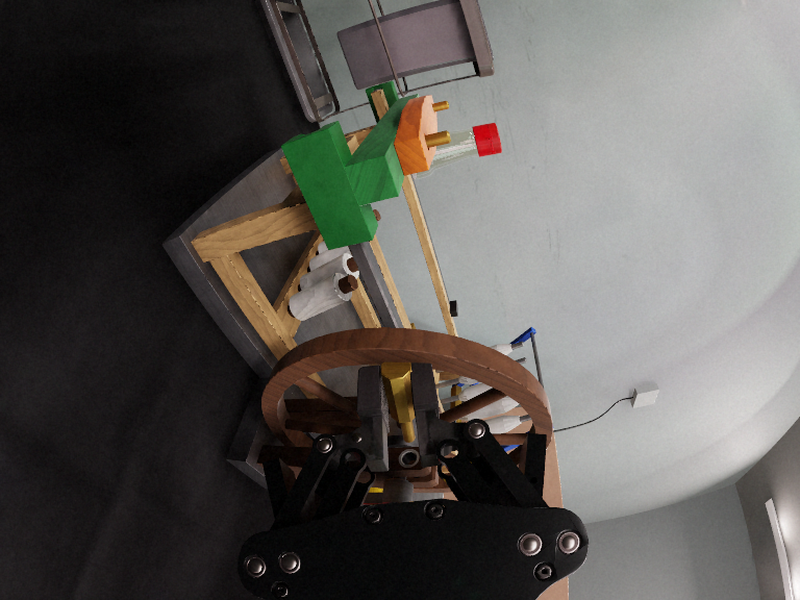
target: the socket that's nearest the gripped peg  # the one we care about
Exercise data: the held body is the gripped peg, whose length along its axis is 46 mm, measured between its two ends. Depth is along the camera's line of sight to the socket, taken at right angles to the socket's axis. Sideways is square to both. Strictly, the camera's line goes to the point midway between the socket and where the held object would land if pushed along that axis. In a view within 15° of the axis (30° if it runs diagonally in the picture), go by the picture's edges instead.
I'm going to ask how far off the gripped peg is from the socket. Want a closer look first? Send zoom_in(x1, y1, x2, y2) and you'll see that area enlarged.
zoom_in(340, 390, 450, 500)
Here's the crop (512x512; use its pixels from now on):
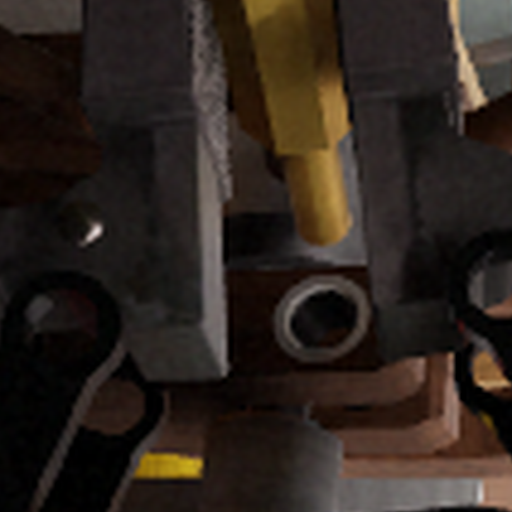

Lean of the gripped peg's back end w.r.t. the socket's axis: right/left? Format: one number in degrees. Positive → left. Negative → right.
-11

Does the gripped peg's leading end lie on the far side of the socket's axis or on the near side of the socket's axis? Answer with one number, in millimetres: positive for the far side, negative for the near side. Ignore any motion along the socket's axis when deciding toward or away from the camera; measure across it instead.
5.8

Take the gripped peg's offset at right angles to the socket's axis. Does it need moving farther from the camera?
No.

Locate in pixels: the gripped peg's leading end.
(324,227)

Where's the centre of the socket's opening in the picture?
(321,318)

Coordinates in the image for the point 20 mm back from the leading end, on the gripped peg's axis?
(300,104)

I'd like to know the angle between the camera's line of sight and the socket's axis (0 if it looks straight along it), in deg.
31 degrees

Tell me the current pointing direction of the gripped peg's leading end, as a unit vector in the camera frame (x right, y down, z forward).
[0.12, 0.79, 0.60]

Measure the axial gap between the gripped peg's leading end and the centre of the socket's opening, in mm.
3.8 mm

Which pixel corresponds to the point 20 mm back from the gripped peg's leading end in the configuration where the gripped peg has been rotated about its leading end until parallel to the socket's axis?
(251,114)

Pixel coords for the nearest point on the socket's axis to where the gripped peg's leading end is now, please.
(308,301)

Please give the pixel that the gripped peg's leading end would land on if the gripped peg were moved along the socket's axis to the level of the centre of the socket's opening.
(336,246)
